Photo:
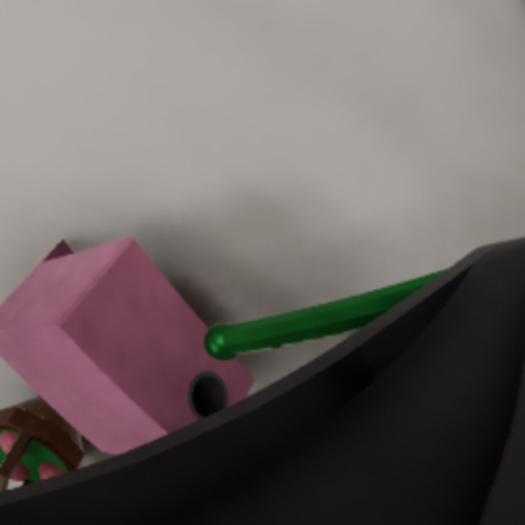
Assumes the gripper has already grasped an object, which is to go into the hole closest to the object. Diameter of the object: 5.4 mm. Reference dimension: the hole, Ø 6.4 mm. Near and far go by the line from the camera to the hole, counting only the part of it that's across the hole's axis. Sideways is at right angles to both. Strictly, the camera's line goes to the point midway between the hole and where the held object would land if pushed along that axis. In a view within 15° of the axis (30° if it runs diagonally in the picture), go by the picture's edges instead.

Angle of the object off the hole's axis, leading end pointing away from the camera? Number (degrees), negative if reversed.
-4
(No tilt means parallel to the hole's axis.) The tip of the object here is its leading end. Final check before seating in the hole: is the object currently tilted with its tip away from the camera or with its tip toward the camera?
It is tilted with its tip 4° toward the camera.
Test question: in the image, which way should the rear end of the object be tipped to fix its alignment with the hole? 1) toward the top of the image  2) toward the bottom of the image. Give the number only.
2
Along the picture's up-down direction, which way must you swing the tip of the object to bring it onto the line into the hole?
Upward
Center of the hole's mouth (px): (208, 397)
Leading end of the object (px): (209, 344)
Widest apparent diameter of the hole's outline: 42 px
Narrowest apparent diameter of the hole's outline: 32 px
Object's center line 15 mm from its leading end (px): (297, 327)
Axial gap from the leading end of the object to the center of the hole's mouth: 3.0 mm
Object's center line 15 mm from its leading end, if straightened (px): (293, 335)
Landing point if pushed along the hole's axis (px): (194, 345)
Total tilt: 6°
